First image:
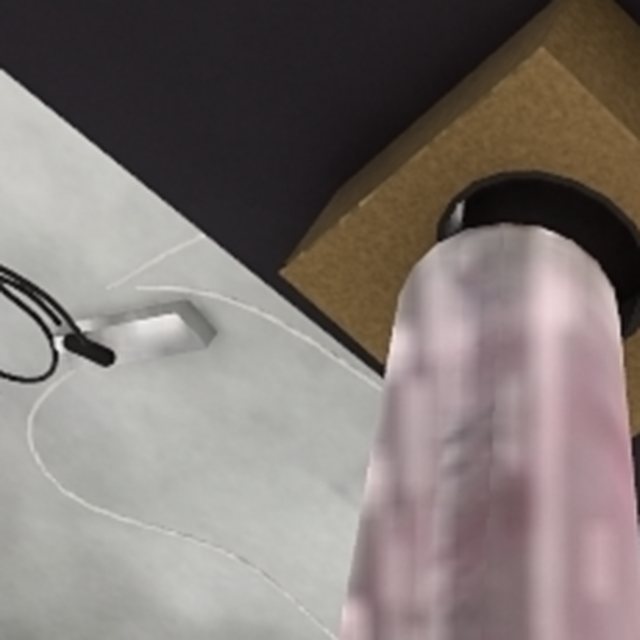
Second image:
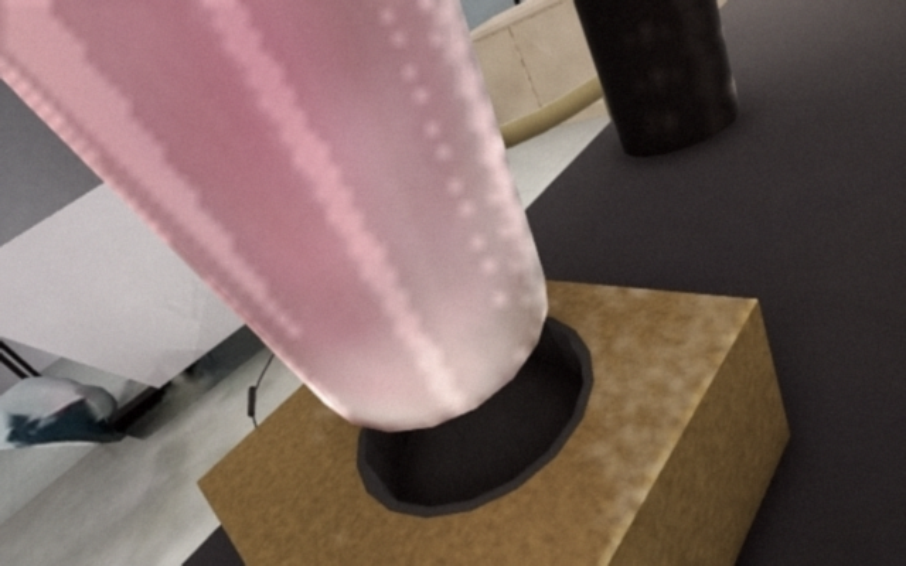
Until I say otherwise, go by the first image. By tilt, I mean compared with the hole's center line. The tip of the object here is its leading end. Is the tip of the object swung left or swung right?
It's swung left.
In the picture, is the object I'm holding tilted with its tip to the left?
Yes
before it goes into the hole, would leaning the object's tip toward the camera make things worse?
no
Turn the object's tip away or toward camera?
toward
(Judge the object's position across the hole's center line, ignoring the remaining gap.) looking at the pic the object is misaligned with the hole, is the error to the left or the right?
to the left
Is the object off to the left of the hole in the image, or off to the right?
It's off to the left.
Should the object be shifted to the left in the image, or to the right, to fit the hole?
It should be shifted to the right.
